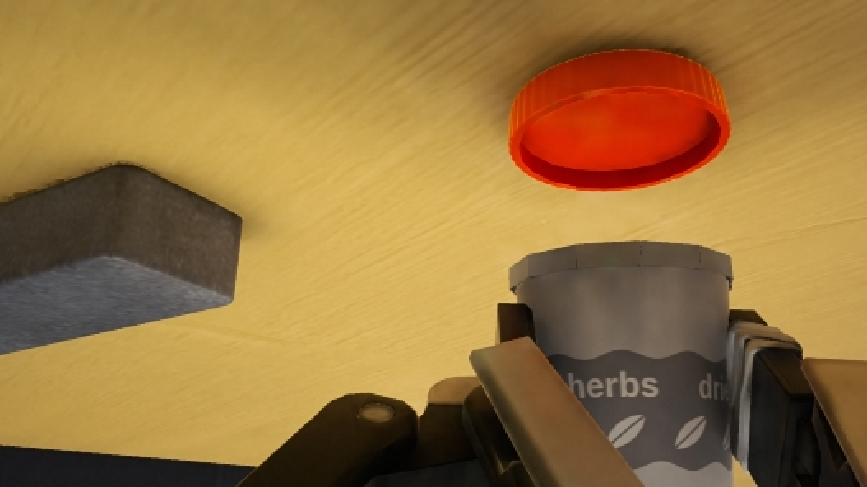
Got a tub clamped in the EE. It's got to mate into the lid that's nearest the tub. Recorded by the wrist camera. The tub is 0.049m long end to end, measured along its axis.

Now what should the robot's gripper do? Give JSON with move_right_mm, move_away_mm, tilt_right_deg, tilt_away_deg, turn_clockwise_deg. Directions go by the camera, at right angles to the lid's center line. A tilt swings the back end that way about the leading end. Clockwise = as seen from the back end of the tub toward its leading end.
{"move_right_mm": 2.3, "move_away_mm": 10.6, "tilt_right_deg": 2, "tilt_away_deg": -7, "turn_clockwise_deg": 0}
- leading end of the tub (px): [619, 268]
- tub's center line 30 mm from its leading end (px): [627, 418]
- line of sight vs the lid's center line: 62°
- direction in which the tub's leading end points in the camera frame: [0.01, -0.95, 0.33]
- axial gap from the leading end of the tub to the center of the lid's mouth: 34.5 mm
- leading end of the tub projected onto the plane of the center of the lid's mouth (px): [605, 124]
